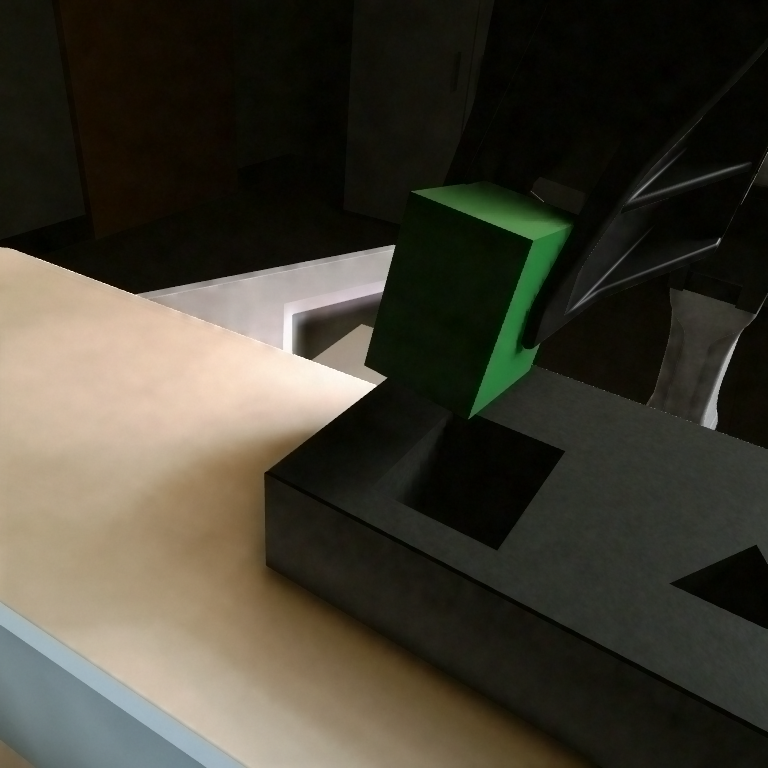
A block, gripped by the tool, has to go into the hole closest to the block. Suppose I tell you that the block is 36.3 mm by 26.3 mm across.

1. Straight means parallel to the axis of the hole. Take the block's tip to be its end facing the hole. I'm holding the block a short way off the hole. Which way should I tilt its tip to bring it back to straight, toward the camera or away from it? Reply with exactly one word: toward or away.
away
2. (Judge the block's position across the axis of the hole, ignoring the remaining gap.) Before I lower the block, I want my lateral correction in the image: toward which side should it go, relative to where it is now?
The right.
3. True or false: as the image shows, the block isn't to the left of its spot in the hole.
False
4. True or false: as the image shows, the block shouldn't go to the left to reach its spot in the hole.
True
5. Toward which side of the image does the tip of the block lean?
Left
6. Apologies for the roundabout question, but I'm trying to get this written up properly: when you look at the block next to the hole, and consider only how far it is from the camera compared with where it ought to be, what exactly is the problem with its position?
It's too far from the camera
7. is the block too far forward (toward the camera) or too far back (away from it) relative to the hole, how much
too far back, 14.0 mm
